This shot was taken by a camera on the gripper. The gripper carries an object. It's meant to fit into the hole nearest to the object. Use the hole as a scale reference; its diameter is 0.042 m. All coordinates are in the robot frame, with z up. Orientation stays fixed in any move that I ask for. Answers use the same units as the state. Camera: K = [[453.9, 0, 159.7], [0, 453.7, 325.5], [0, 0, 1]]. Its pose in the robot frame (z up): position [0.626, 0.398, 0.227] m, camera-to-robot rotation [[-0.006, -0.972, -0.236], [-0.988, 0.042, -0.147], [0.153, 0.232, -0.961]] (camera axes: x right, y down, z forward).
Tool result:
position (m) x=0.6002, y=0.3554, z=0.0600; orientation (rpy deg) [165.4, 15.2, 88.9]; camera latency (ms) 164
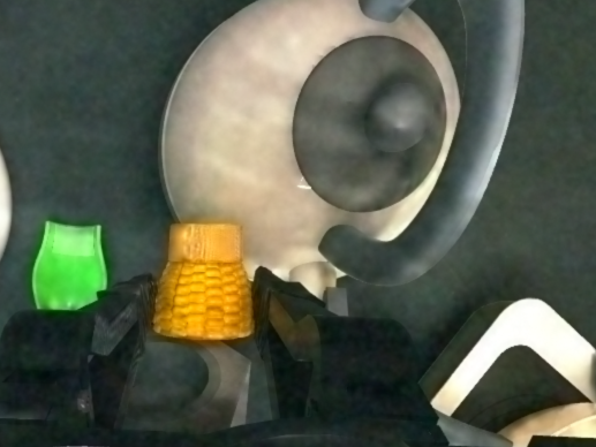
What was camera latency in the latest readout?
164 ms
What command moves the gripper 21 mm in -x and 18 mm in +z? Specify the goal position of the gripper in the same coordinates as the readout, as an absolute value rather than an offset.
x=0.5792, y=0.3554, z=0.0780
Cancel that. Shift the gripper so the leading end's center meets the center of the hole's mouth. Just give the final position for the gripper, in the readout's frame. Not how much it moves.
x=0.5787, y=0.3706, z=0.0459
